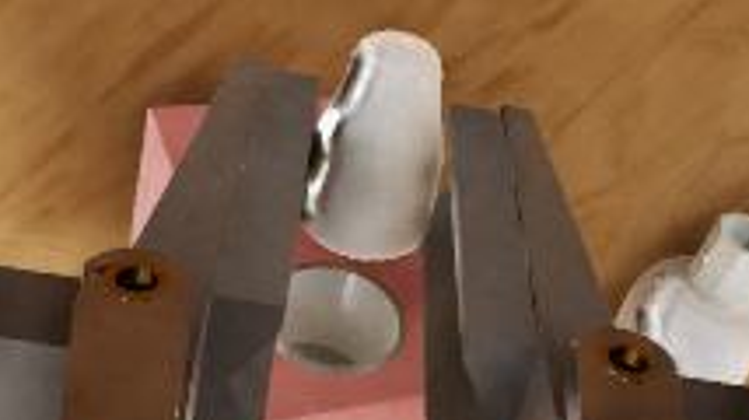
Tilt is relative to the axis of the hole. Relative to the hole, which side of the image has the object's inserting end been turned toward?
Right
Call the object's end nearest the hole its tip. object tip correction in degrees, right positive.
-2
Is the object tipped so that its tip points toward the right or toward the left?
Its tip points toward the right.
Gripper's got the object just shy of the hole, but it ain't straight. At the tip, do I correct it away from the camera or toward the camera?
Away
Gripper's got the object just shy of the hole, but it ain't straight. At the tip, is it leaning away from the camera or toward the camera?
Toward
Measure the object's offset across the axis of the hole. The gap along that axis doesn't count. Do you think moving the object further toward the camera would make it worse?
No
